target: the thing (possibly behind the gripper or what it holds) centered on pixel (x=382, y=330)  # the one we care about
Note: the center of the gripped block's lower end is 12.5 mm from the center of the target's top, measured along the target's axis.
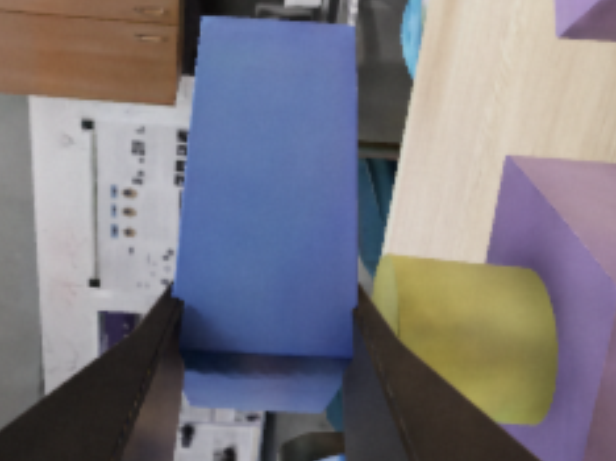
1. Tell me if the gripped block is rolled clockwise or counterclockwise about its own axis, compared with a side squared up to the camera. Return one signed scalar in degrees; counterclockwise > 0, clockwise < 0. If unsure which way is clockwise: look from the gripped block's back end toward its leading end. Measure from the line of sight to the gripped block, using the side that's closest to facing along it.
19.8

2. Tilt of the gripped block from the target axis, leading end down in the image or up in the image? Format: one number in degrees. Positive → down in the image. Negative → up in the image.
-0.7

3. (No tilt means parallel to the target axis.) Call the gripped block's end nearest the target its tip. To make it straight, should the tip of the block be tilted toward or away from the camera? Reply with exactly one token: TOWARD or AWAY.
AWAY

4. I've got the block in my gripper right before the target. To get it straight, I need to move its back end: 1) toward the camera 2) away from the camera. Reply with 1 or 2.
1

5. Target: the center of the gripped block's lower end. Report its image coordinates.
[338, 232]

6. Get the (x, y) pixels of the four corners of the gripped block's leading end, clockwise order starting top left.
[356, 21], [360, 361], [322, 416], [325, 156]

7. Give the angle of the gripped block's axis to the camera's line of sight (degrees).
84.0

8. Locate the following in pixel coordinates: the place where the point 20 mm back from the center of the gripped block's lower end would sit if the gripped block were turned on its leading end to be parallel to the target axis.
[260, 227]
